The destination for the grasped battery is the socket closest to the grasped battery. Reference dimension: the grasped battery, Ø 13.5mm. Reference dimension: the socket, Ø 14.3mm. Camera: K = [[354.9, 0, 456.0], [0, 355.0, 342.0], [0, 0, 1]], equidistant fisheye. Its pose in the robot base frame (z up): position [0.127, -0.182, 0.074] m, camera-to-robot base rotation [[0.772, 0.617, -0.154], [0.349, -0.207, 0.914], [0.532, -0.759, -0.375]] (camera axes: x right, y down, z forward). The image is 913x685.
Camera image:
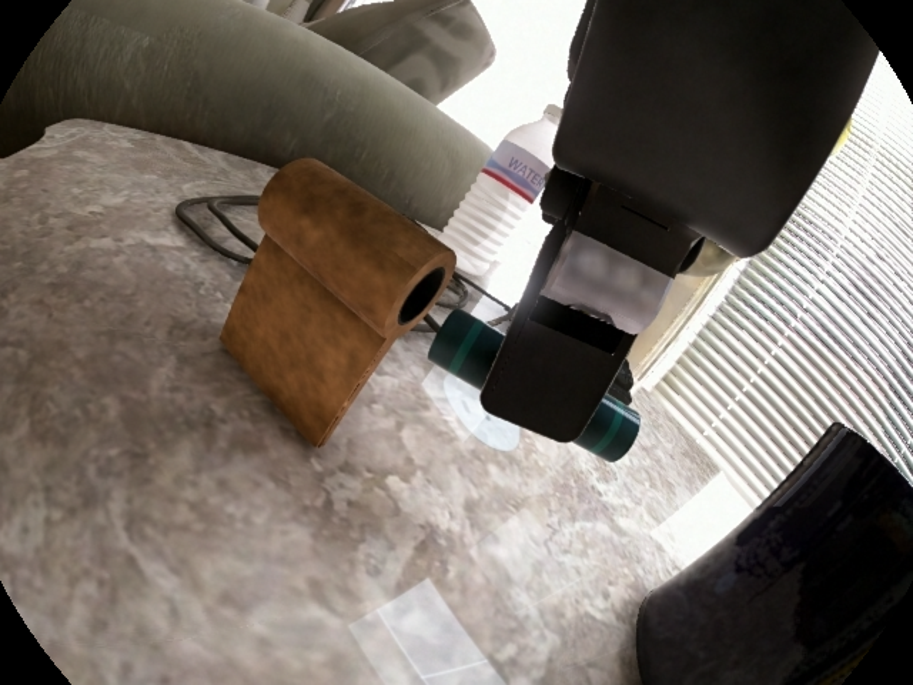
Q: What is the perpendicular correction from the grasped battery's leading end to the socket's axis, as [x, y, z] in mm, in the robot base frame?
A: [0.0, -0.4, 4.1]
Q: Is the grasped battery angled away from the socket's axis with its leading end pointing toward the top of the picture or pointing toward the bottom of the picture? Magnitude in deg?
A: Down, 9°
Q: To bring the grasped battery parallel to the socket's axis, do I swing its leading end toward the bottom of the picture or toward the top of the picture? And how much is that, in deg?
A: Up, 9°
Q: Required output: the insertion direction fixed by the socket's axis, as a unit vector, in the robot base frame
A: [-1.00, 0.00, 0.00]
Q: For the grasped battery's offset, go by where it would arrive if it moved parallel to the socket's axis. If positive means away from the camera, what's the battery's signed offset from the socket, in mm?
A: +1.8 mm
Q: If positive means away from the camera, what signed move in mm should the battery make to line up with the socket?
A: -1.8 mm
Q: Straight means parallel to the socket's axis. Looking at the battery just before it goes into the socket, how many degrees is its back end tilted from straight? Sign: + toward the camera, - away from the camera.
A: -4°
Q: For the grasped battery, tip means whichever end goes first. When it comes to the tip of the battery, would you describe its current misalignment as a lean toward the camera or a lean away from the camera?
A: Toward
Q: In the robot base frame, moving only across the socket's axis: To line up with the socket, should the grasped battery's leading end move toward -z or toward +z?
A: +z
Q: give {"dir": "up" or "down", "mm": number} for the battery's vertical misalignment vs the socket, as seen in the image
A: {"dir": "down", "mm": 3.7}
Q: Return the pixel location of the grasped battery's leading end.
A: (440, 332)
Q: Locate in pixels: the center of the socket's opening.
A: (422, 296)
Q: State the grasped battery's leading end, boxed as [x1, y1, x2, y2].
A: [424, 305, 455, 358]
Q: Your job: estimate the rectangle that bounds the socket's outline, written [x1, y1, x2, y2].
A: [400, 270, 442, 322]
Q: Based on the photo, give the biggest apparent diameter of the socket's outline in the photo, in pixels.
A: 64 px
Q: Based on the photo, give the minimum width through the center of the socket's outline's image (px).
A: 20 px
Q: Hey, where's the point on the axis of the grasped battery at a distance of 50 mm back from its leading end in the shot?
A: (625, 438)
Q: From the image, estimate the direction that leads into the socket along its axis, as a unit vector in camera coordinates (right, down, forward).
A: [-0.77, -0.62, 0.15]
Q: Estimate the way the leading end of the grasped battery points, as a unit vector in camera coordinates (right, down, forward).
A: [-0.86, -0.50, 0.08]
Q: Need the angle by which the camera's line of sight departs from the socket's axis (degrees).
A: 72°
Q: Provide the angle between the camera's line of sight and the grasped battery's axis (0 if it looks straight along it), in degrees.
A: 82°
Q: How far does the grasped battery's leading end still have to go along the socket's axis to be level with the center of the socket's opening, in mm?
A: 7.9 mm
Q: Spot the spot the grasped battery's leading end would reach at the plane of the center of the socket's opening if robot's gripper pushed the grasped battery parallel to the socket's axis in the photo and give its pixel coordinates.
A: (413, 311)
